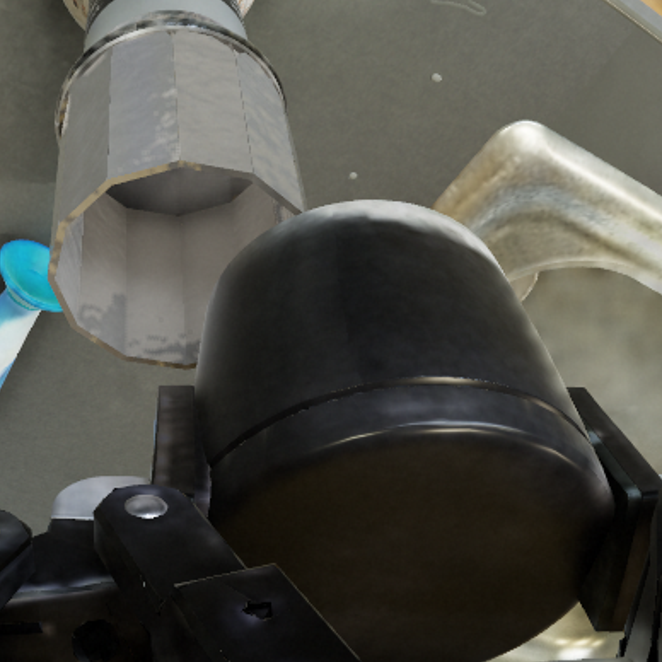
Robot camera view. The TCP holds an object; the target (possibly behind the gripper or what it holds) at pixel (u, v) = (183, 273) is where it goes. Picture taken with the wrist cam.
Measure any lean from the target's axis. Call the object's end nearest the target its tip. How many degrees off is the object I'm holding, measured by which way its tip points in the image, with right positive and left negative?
2.5°
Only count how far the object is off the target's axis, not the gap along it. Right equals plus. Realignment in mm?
-28 mm
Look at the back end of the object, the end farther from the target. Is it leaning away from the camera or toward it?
Toward it
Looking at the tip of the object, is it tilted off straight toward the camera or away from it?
Away
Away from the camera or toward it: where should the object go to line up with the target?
Away from it
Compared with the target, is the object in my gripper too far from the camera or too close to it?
It's too close to the camera.
